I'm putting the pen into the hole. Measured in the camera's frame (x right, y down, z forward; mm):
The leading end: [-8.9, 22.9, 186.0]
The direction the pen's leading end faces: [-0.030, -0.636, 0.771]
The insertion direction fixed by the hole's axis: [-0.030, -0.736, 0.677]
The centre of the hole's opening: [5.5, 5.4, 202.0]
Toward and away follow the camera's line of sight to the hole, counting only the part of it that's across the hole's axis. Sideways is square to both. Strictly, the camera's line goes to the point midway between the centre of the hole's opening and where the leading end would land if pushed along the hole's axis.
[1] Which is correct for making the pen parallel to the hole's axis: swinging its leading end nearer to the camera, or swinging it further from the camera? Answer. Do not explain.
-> Nearer
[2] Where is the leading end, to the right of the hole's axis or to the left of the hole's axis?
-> Left
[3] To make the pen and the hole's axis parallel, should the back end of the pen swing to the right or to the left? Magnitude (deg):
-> 0°
